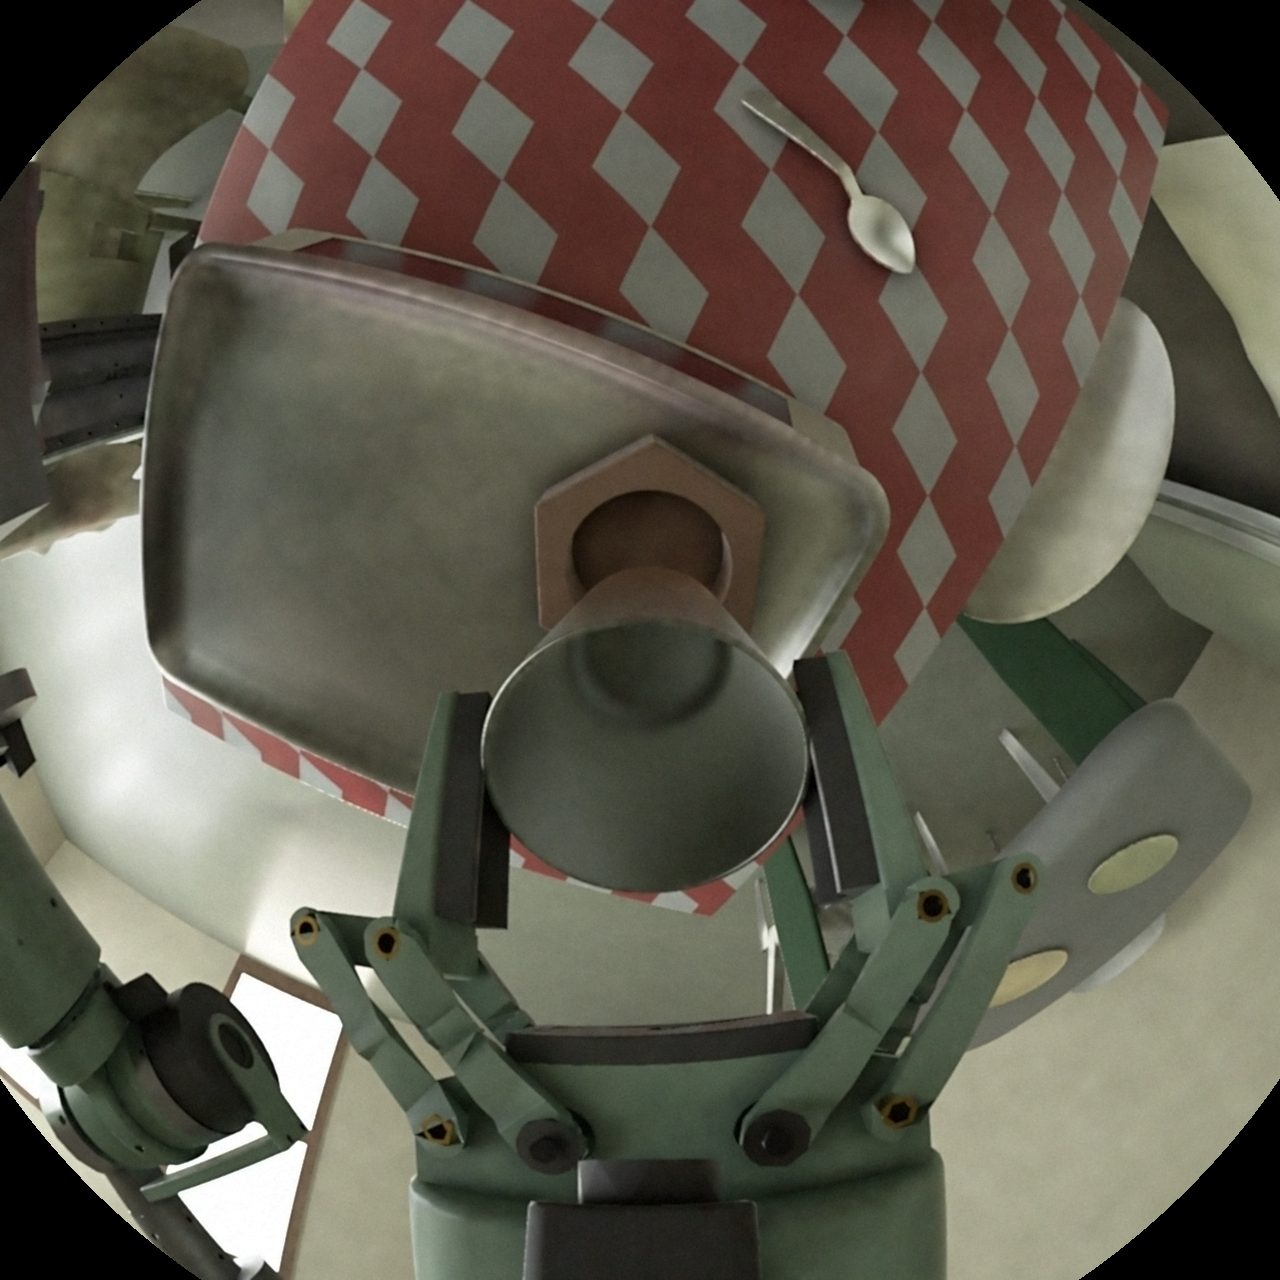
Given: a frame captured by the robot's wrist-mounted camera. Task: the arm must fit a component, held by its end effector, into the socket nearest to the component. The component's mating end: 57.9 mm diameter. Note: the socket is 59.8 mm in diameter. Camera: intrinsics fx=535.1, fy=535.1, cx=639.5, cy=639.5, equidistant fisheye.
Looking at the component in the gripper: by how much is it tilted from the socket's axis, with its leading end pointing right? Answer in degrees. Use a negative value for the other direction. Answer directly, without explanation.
1

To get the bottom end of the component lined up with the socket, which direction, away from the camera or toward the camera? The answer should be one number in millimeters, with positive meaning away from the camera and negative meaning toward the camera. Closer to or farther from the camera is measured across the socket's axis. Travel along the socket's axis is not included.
-16.7

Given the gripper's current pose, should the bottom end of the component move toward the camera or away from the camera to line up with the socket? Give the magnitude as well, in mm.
Toward, 16.7 mm

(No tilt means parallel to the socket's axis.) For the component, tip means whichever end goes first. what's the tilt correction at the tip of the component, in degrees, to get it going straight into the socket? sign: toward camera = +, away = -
+9°

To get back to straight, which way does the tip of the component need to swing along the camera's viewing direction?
Toward the camera

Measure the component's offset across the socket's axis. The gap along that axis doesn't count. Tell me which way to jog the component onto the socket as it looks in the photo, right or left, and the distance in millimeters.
Right, 0.6 millimeters
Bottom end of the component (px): [649, 647]
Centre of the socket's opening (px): [648, 571]
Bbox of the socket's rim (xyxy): [564, 489, 731, 645]
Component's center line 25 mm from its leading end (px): [648, 678]
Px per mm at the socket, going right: 2.8
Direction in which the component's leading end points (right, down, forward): [0.03, -0.34, 0.94]
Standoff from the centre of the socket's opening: 25.4 mm
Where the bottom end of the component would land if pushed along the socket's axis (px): [648, 614]
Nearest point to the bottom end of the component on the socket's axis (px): [649, 600]
